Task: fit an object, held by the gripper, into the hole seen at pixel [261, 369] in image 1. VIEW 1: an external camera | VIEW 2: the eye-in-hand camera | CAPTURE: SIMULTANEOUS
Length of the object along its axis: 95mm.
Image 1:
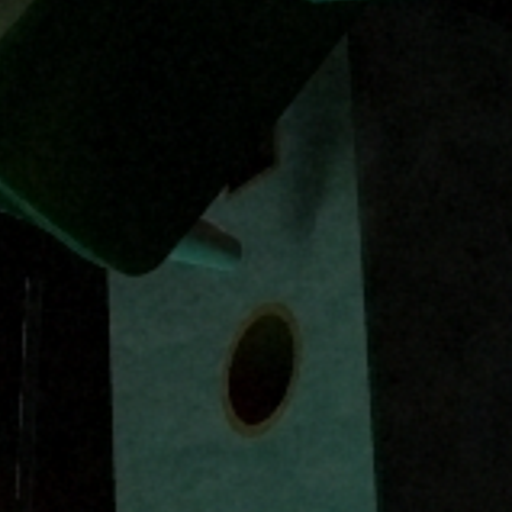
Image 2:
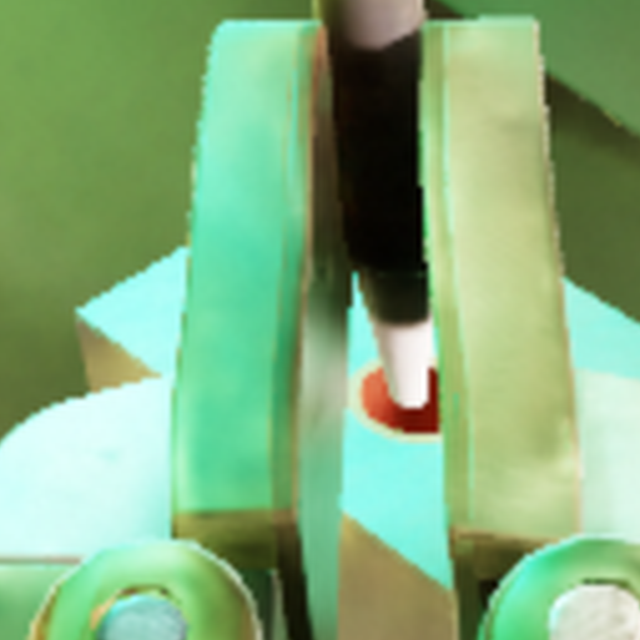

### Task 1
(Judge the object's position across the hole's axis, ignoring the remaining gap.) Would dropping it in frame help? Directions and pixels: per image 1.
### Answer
Yes
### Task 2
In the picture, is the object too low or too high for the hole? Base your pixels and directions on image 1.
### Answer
It's too high in the picture.
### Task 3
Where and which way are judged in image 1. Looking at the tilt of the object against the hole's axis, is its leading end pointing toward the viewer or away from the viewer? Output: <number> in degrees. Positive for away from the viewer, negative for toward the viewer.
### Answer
-1
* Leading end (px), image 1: (235, 254)
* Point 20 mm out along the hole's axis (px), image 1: (48, 281)
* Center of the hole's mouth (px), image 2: (413, 397)
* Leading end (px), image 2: (408, 398)
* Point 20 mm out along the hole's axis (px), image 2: (387, 178)
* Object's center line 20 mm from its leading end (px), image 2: (384, 164)
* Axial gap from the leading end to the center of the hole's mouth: 6.1 mm
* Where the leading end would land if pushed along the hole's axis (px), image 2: (416, 462)
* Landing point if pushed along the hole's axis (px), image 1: (298, 281)
